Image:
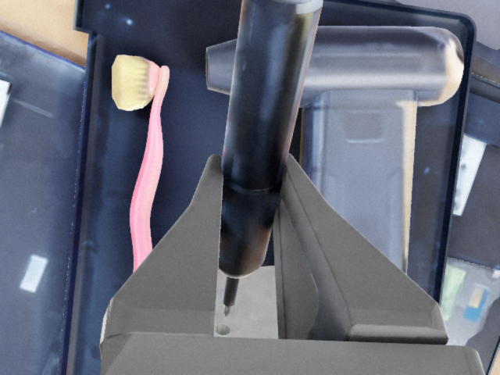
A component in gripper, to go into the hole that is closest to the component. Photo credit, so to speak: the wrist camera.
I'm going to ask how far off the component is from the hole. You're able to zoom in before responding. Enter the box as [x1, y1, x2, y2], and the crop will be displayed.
[160, 250, 270, 360]
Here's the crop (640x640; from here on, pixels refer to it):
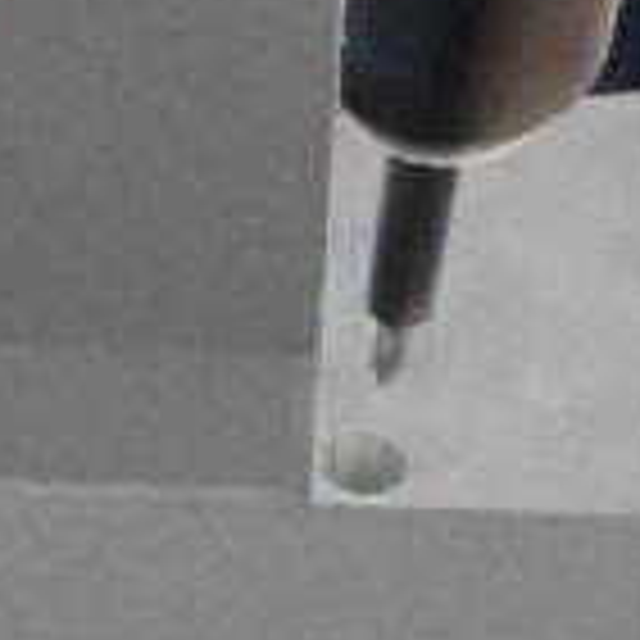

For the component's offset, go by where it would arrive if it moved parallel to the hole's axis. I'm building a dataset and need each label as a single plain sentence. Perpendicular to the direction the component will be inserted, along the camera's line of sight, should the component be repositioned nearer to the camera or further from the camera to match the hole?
It should be repositioned further from the camera.

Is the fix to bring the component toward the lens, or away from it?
Away from the lens, 2.0 mm.

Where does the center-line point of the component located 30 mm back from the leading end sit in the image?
(435, 100)

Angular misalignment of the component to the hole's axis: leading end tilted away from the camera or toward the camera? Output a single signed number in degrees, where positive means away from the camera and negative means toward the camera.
13.8

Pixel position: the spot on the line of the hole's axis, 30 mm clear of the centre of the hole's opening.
(425, 114)

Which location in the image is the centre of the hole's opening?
(363, 463)

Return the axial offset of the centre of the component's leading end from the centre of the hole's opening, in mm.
9.0 mm

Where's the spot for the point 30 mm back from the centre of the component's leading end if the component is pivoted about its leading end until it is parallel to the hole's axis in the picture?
(449, 19)

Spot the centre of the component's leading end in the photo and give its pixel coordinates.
(384, 384)

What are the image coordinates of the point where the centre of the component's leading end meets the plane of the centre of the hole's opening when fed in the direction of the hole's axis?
(366, 485)
